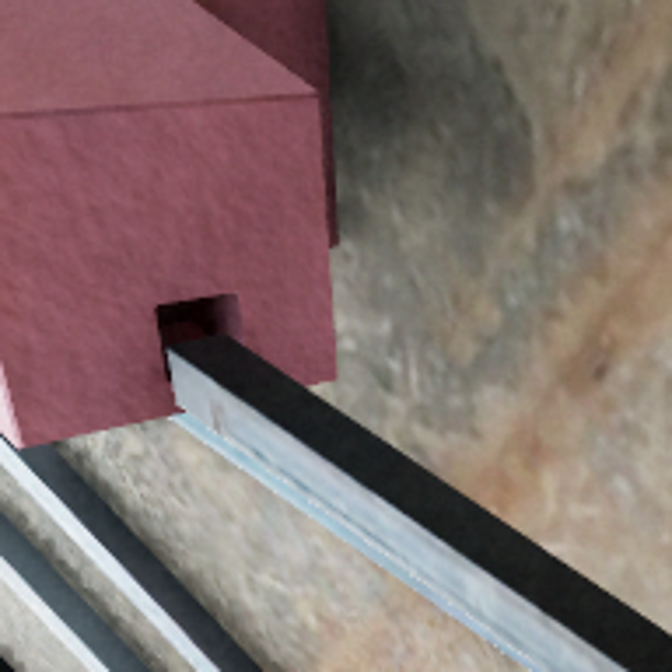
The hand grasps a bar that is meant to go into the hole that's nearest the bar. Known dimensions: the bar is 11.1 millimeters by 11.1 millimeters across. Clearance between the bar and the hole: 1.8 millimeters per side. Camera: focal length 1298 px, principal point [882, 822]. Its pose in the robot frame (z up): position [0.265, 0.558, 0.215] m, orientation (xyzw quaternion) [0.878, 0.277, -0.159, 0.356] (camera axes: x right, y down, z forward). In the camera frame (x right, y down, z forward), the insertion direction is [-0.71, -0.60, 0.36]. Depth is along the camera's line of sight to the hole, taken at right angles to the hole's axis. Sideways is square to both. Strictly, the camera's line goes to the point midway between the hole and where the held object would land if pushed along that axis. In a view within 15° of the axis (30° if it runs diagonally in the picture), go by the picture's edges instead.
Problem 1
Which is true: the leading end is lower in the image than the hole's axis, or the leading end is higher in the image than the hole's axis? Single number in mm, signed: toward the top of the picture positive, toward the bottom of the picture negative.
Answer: -4
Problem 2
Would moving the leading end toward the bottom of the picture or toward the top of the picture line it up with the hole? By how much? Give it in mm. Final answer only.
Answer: 4 mm up
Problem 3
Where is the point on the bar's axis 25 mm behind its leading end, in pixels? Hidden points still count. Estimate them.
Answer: [289, 430]
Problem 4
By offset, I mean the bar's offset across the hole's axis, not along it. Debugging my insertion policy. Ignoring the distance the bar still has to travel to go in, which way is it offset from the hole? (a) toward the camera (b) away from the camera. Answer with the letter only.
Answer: a
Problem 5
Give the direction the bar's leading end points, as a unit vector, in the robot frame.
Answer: [-0.96, -0.22, -0.16]
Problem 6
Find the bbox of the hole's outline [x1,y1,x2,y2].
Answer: [154, 291, 247, 384]
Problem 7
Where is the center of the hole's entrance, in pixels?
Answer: [202, 338]
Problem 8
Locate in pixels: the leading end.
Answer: [200, 368]
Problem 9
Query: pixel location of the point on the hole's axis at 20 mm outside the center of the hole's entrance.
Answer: [264, 393]
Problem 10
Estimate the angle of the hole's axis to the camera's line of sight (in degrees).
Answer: 37
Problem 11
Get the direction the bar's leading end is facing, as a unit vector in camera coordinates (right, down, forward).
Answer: [-0.77, -0.53, 0.35]
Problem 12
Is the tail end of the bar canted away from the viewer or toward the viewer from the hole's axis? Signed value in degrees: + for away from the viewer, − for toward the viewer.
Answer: 0
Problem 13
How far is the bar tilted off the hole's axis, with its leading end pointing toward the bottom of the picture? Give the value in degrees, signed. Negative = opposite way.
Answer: 5
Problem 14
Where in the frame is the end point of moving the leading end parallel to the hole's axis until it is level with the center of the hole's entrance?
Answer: [179, 348]
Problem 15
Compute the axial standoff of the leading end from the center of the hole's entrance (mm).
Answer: 7
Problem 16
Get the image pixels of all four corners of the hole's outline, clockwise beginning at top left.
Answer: [154, 305], [238, 291], [247, 368], [167, 384]
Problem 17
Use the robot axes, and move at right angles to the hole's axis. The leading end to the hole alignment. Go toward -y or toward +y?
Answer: +y
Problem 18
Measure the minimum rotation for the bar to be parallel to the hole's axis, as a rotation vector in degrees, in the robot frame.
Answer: [1, -4, -3]
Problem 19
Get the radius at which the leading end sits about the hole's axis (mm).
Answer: 4
